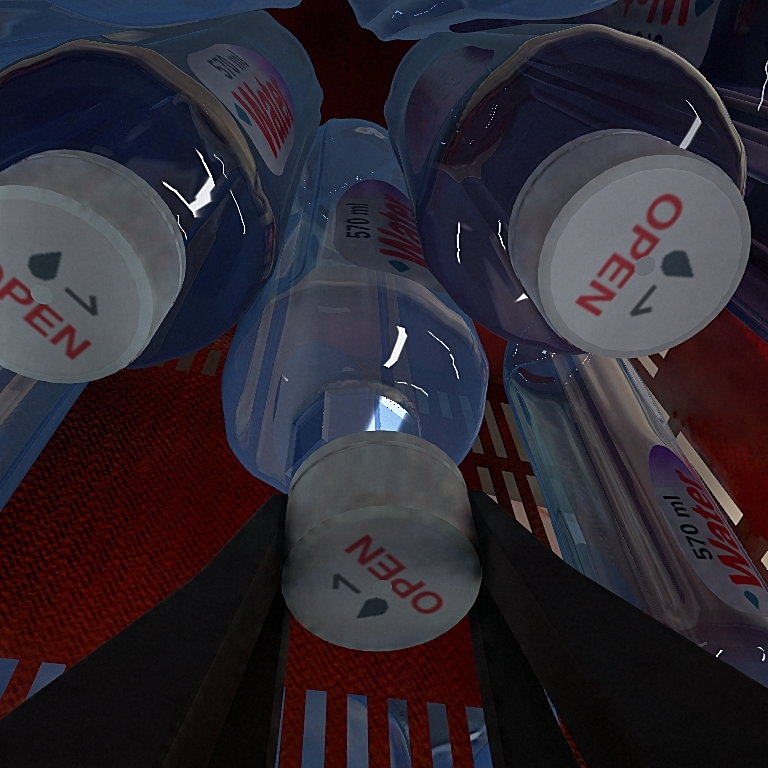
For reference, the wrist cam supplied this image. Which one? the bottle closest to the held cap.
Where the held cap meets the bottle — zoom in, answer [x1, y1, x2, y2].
[250, 350, 570, 670]
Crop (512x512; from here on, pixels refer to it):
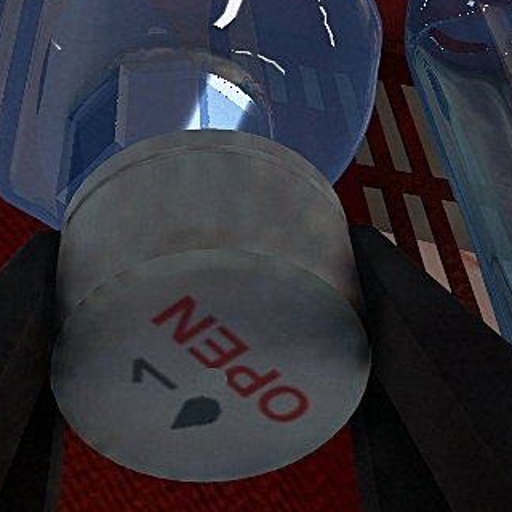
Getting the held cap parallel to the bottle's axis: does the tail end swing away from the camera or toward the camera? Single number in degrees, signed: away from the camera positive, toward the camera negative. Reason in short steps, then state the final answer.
If it were straight, the held cap would be seen about 42° from end-on
It's seen about 39° from end-on
Its tail end leans 42 - 39 = 3° toward the camera, so its leading end points away from the camera
Answer: 3
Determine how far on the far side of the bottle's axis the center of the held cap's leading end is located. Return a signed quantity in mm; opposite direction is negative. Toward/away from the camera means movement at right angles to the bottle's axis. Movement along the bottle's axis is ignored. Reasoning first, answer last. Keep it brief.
Leading end at (204, 246), bottle at (169, 226)
Gap along the axis ≈ 3.3 mm
Pushed straight on, it lands at (203, 227)
Its miss has a component of 2.0 px away from the camera
Scale that way ≈ 6.71 px/mm
Offset = 2.0 / 6.71 = 0.3 mm
Answer: 0.3
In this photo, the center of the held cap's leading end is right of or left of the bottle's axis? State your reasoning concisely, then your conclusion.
Leading end at (204, 246), bottle at (169, 226)
Gap along the axis ≈ 3.3 mm
Pushed straight on, it lands at (203, 227)
Its miss has a component of 33.3 px right
Scale that way ≈ 8.74 px/mm
Offset = 33.3 / 8.74 = 3.8 mm
Answer: Right
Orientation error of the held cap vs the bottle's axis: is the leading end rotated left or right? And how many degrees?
0 deg
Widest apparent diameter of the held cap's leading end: 287 px
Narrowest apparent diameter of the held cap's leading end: 226 px
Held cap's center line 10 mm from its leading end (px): (207, 309)
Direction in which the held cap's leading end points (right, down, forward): [-0.05, -0.48, 0.87]
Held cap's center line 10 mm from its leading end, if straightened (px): (207, 312)
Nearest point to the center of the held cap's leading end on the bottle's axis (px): (169, 246)
